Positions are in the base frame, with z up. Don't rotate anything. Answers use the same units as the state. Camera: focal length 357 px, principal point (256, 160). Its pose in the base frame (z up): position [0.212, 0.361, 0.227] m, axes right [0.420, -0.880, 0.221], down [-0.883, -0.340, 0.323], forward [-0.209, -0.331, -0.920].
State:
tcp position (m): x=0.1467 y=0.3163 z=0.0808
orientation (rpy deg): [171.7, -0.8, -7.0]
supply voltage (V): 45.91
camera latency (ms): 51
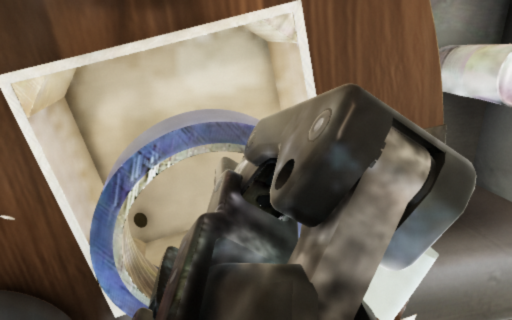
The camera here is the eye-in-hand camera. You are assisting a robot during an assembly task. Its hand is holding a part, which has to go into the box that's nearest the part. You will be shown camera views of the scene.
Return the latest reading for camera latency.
51 ms
